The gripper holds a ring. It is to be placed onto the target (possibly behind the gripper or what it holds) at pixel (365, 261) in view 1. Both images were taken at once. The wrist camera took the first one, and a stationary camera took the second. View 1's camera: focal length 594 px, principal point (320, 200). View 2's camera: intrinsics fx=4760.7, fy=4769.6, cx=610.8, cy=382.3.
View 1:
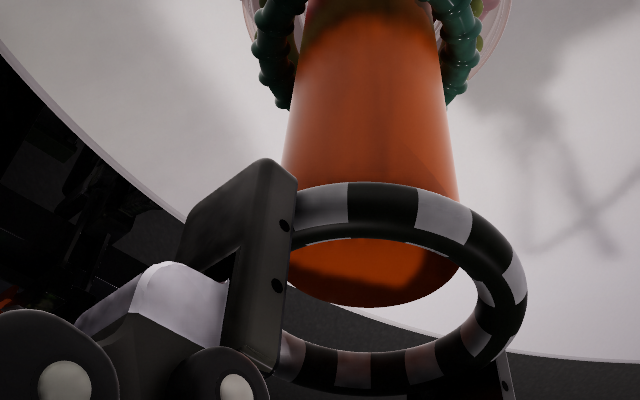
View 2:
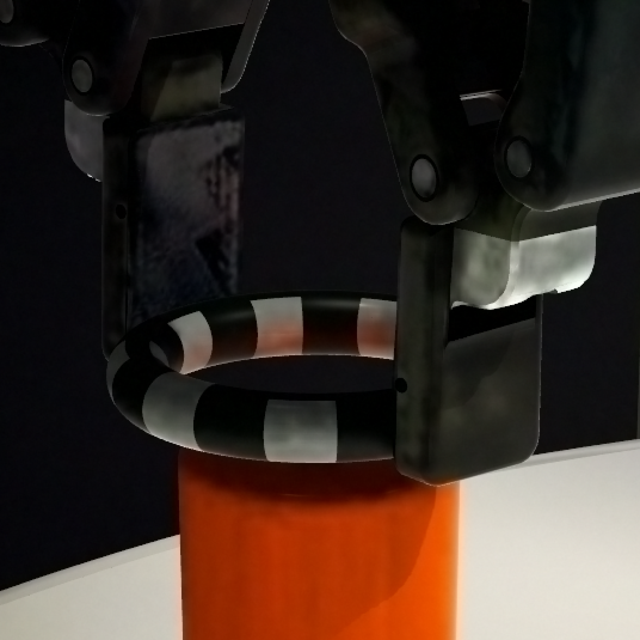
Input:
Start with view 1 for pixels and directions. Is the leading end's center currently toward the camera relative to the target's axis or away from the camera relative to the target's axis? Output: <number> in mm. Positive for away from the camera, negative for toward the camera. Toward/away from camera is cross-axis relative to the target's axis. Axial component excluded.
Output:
0.7

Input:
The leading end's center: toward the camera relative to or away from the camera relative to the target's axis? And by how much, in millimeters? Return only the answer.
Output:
0.7 mm away
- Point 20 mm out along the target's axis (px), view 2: (319, 306)

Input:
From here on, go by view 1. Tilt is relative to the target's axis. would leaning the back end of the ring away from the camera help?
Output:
yes

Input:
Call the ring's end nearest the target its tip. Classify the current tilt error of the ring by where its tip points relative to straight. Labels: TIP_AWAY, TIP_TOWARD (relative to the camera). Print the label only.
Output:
TIP_AWAY
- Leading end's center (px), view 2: (318, 405)
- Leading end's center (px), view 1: (364, 284)
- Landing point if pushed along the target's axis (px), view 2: (318, 440)
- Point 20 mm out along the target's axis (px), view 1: (364, 351)
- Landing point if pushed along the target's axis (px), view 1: (364, 263)
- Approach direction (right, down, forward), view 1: [0.06, -0.74, 0.67]
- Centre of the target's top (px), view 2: (320, 438)
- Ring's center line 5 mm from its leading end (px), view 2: (318, 372)
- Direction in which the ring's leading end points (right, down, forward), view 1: [0.06, -0.69, 0.72]
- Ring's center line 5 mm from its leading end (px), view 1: (364, 305)

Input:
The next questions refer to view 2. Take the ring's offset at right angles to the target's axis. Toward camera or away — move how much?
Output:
0.7 mm away from the camera.

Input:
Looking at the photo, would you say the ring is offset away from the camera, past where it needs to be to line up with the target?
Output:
No
